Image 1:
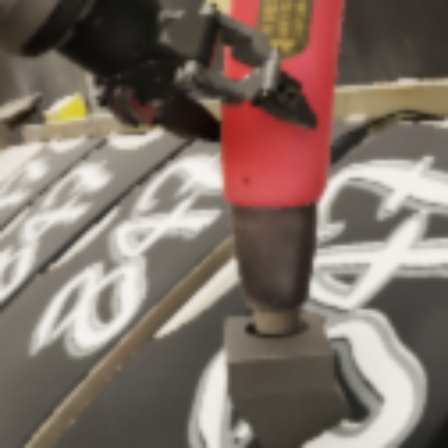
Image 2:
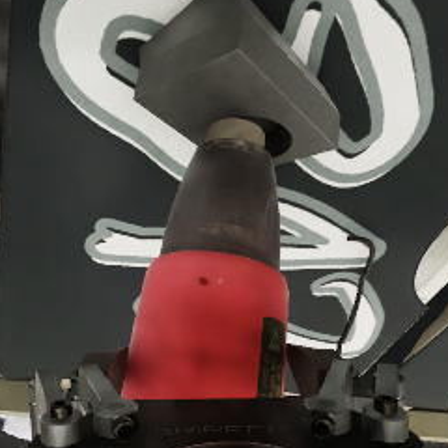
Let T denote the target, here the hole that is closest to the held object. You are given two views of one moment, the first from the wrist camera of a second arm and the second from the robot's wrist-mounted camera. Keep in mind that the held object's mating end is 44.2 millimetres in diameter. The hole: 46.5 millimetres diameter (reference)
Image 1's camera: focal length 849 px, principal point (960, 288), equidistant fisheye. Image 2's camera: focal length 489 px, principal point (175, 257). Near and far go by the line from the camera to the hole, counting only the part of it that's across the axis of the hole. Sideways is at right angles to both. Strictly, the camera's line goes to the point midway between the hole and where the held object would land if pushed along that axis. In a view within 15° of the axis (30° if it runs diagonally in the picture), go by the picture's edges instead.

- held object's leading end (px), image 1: (278, 327)
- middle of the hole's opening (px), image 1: (277, 327)
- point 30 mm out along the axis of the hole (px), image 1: (275, 281)
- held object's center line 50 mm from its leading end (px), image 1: (274, 248)
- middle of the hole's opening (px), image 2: (250, 139)
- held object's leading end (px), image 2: (236, 134)
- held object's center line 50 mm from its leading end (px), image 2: (225, 216)
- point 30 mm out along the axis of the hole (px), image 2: (245, 186)
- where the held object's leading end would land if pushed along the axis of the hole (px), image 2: (236, 128)
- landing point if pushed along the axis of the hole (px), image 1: (278, 333)
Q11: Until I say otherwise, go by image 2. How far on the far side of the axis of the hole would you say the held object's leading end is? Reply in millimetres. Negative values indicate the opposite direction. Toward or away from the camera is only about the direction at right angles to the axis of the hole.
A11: -10.2
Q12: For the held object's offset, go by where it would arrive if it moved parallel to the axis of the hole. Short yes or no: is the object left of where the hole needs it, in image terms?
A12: Yes
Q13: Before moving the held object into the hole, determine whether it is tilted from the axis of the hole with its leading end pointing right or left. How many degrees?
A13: 0°
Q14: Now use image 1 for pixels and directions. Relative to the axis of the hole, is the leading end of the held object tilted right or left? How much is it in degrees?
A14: right, 1°
